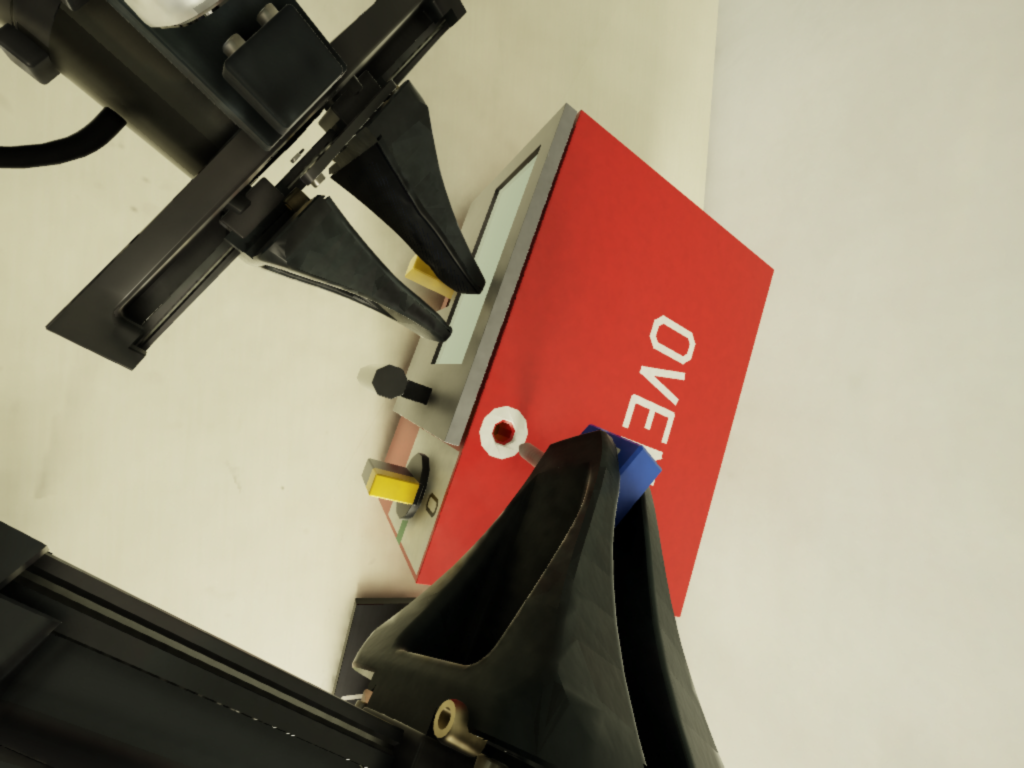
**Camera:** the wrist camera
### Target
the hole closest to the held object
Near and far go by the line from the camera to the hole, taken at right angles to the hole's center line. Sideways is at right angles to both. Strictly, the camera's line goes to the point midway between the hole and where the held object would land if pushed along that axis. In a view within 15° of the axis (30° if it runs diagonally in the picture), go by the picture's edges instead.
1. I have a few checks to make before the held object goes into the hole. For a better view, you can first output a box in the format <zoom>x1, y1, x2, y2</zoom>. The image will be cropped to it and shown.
<zoom>470, 390, 570, 490</zoom>
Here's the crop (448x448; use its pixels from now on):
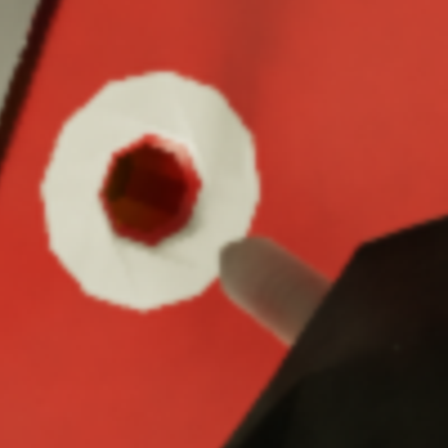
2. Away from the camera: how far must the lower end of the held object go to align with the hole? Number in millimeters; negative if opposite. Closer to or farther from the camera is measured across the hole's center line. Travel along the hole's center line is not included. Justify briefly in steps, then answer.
Leading end at (229, 253), hole at (154, 190)
Gap along the axis ≈ 3.1 mm
Pushed straight in, it lands at (212, 246)
Its miss has a component of 74.7 px away from the camera
Scale that way ≈ 10.22 px/mm
Offset = 74.7 / 10.22 = 7.3 mm
Answer: -7.3
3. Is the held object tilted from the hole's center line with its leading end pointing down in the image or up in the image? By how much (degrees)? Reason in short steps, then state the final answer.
Leading end at (229, 253)
10 mm back along its center line: (277, 288)
If it were straight, that would be at (286, 276)
The difference has a component of 14.7 px down in the image
At about 12.53 px/mm, that's 14.7 / 12.53 = 1.2 mm
Its tail end leans asin(1.2 / 10) = 7° that way, so its leading end points up in the image
Answer: 7° up
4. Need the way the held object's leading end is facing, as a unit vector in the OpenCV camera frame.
[-0.37, -0.14, 0.92]
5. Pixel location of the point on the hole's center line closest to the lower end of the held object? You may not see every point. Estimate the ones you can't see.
(169, 196)
